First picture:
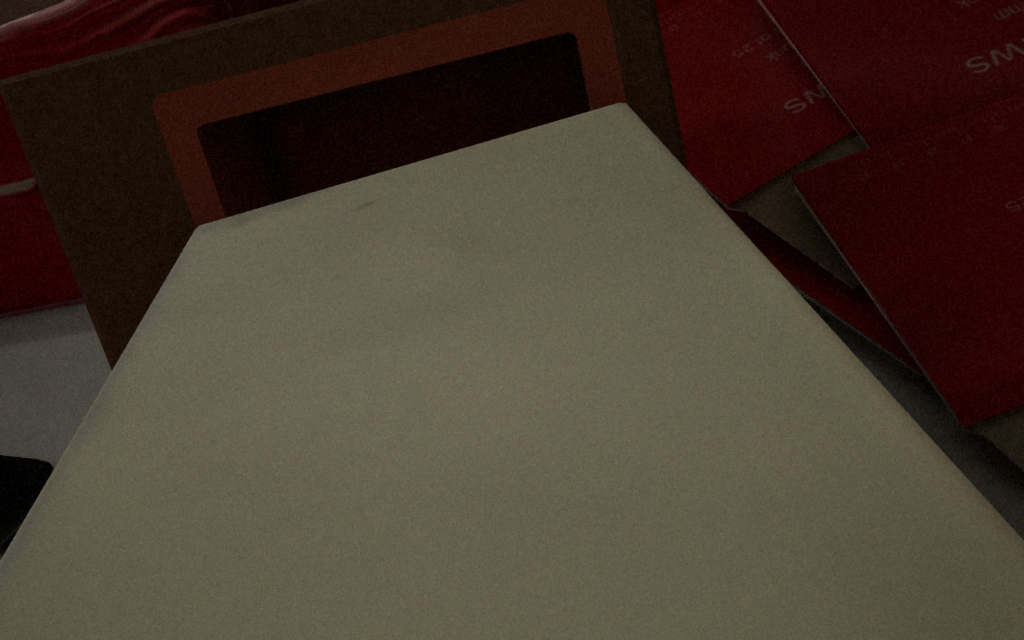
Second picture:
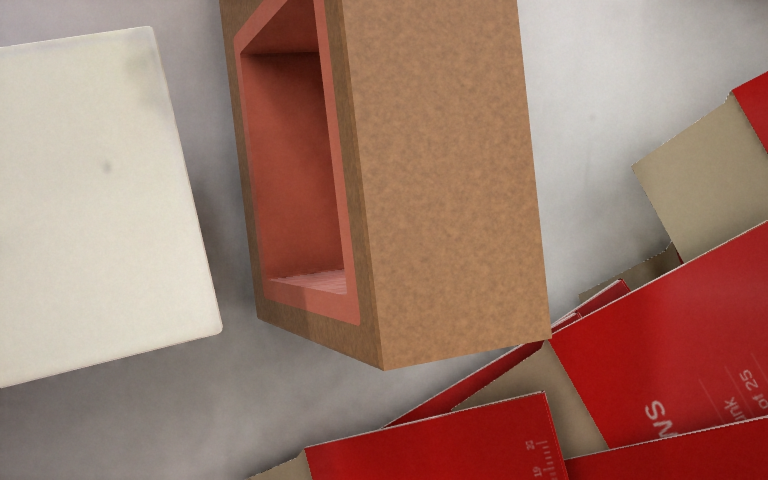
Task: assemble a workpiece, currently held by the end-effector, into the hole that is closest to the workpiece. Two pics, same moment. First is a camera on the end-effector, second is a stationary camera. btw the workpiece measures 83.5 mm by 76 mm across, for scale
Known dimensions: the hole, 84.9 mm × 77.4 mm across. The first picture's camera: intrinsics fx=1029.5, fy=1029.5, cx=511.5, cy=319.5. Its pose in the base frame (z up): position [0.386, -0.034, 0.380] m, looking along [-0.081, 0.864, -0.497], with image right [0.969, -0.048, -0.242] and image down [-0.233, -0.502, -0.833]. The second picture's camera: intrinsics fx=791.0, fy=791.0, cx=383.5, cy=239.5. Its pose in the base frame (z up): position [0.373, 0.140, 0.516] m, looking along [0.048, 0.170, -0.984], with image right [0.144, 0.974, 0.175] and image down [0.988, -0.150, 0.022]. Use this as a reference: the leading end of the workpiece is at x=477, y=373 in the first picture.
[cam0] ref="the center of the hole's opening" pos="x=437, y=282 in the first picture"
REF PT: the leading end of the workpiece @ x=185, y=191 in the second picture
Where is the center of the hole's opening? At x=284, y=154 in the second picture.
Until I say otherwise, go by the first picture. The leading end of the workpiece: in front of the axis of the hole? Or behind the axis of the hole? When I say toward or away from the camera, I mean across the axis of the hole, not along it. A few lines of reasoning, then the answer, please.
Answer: The first picture: leading end at x=477, y=373, hole at x=437, y=282
The second picture: leading end at x=185, y=191, hole at x=284, y=154
Let g be the gap along the axis, d the offset away from the first picture's camera, and s the offset to the right in the first picture
s ≈ 11.7 mm
In the first picture it looks 13.6 mm out along the axis: 0.31 g + 0.95 d - 0.08 s = 13.6
In the second picture it looks 29.6 mm out along the axis: 0.97 g + 0.24 d + 0.1 s = 29.6
Solving: g = 27.8 mm, d = 6.2 mm
So: Behind
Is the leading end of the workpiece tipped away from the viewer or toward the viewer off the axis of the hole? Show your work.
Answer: Leading end at x=477, y=373
50 mm back along its center line: x=498, y=533
If it were straight, that would be at x=454, y=510
The difference has a component of 14.8 px away from the viewer
At about 6.3 px/mm, that's 14.8 / 6.3 = 2.3 mm
Its back end leans asin(2.3 / 50) = 3° that way, so its leading end points toward the viewer
So: Toward
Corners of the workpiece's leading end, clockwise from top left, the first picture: x=193, y=224, x=626, y=98, x=716, y=498, x=353, y=600
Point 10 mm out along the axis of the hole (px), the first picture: x=432, y=297
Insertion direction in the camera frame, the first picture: [0.03, -0.33, 0.94]
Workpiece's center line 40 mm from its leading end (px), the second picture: x=40, y=220
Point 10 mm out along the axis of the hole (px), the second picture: x=250, y=157
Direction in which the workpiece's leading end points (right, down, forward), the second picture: [0.94, -0.22, 0.26]
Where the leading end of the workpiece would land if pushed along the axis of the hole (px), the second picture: x=278, y=182
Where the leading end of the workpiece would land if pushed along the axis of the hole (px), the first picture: x=485, y=323
